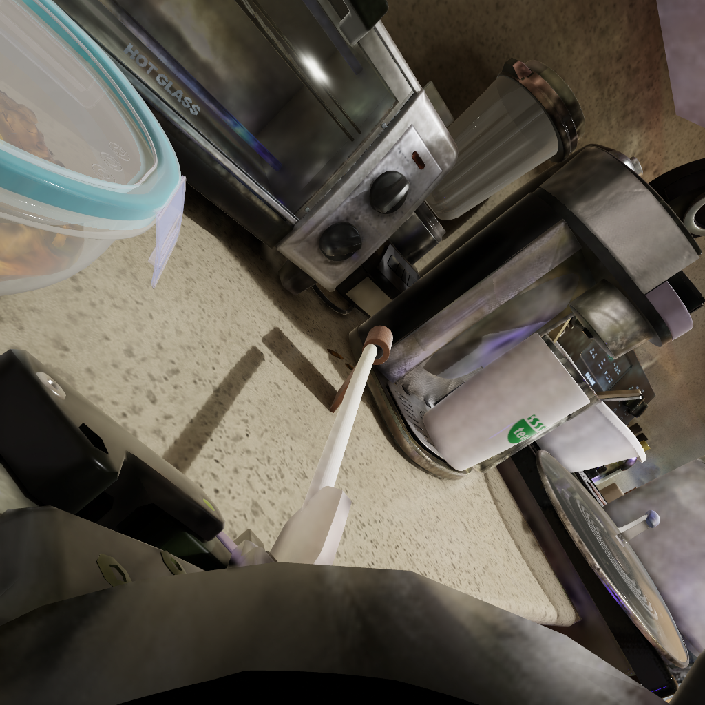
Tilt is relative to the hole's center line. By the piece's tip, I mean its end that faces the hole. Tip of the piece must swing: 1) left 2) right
1
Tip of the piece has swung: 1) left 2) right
2
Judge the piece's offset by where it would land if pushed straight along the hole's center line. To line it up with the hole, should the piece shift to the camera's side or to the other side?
the other side
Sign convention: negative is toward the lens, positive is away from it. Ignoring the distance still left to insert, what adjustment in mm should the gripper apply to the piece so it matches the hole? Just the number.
5
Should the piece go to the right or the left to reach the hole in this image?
The right
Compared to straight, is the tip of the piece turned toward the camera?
Yes
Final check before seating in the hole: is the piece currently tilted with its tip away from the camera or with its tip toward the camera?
It is tilted with its tip 3° toward the camera.
